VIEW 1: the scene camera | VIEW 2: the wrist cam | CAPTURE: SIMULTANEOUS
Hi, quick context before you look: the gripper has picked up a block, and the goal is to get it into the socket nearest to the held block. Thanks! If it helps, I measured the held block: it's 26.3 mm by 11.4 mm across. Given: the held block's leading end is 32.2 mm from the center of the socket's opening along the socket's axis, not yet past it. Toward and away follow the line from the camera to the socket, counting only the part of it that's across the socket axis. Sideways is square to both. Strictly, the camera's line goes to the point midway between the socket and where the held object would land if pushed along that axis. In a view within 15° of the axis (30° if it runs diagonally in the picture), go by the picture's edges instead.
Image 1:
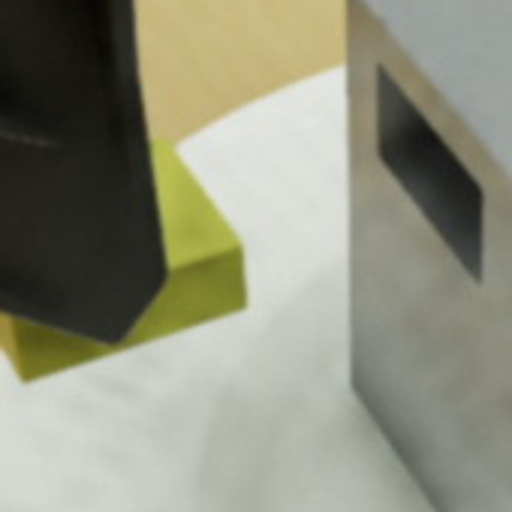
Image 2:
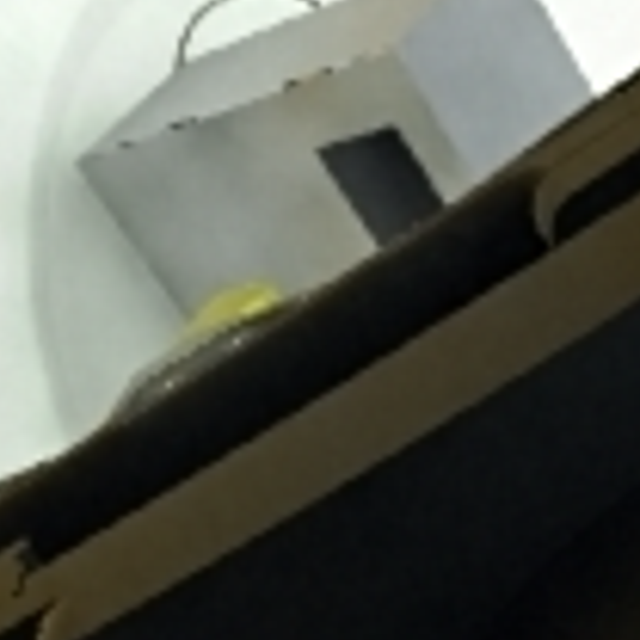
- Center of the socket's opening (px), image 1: [428, 171]
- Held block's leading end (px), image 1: [207, 220]
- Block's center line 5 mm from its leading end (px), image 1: [172, 231]
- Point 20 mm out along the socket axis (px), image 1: [293, 210]
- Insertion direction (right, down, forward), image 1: [0.94, -0.23, 0.26]
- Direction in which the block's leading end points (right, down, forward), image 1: [0.93, -0.26, 0.25]
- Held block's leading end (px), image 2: [300, 363]
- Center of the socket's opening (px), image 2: [410, 225]
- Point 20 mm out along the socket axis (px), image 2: [340, 311]
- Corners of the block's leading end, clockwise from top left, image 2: [216, 292], [270, 279], [384, 434], [327, 440]
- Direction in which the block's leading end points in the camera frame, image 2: [0.56, -0.61, 0.56]
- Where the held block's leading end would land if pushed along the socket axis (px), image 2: [417, 219]
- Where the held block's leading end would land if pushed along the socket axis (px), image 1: [425, 157]
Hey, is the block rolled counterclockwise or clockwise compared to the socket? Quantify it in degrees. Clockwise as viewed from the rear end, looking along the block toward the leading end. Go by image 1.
2° counterclockwise
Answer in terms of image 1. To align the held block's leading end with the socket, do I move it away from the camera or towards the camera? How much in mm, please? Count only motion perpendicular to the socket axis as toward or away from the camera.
1 mm away
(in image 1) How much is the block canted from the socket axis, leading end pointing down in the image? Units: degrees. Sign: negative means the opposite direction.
-2
